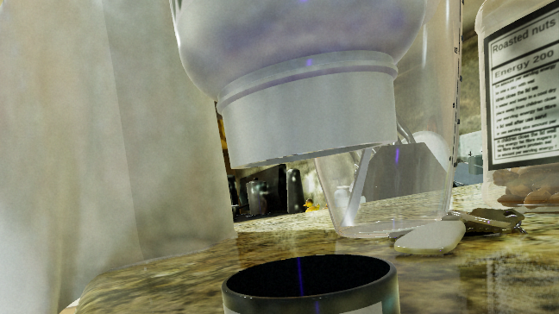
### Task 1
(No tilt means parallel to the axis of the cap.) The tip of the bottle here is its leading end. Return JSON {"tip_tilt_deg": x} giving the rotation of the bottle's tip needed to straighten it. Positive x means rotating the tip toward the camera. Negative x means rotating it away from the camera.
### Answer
{"tip_tilt_deg": 3}
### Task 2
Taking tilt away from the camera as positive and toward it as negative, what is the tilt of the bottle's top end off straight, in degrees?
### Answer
-3°
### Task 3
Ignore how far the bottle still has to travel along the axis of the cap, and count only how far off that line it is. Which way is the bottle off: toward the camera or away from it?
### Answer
Away from the camera, 3 mm.
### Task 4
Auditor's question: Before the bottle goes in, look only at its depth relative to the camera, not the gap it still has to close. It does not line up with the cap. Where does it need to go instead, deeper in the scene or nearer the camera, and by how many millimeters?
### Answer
Nearer the camera, 3 mm
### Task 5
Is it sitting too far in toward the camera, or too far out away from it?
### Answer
Too far out away from it
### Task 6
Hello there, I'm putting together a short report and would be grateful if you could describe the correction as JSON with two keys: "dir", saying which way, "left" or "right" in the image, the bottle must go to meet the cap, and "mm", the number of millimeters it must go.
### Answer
{"dir": "left", "mm": 4}
